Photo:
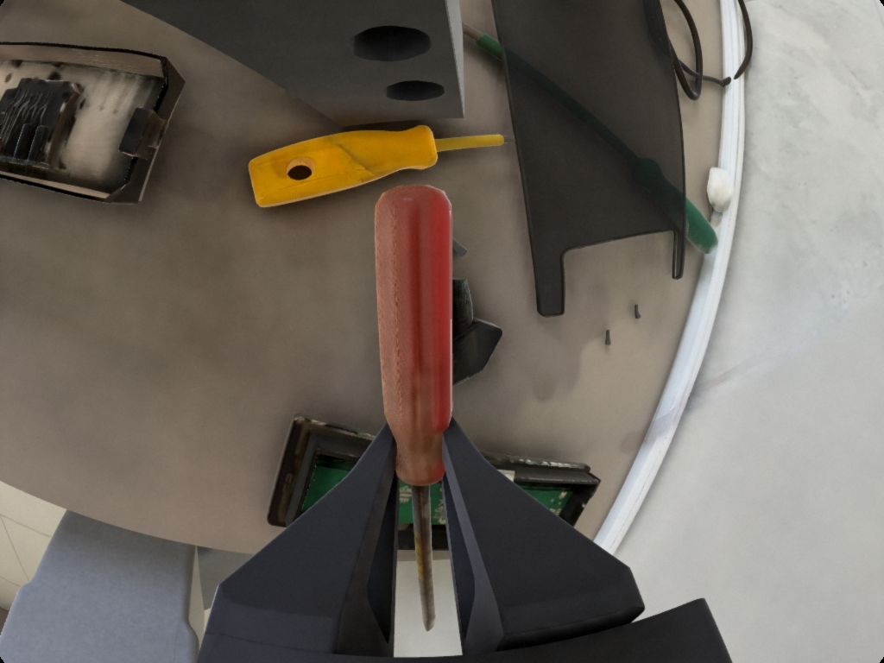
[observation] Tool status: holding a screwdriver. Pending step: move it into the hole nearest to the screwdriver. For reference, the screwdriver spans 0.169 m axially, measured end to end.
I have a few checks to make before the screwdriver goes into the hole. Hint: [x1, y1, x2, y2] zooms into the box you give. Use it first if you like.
[100, 0, 640, 540]
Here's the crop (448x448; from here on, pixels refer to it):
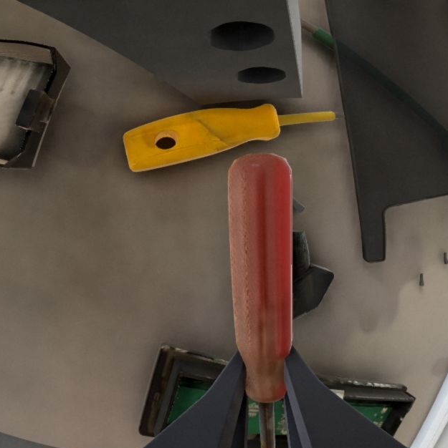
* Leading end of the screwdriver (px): [260, 152]
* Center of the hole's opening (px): [240, 37]
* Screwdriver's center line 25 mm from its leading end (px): [261, 240]
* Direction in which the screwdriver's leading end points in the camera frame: [-0.01, -0.96, -0.28]
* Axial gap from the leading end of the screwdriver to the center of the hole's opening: 34.1 mm
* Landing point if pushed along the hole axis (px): [259, 43]
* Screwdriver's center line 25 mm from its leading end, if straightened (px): [261, 240]

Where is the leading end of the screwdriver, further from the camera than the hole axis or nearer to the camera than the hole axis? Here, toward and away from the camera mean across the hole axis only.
Further

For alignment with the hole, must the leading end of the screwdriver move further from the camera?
No

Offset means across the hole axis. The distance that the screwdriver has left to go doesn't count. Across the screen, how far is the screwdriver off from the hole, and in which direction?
5.5 mm to the right
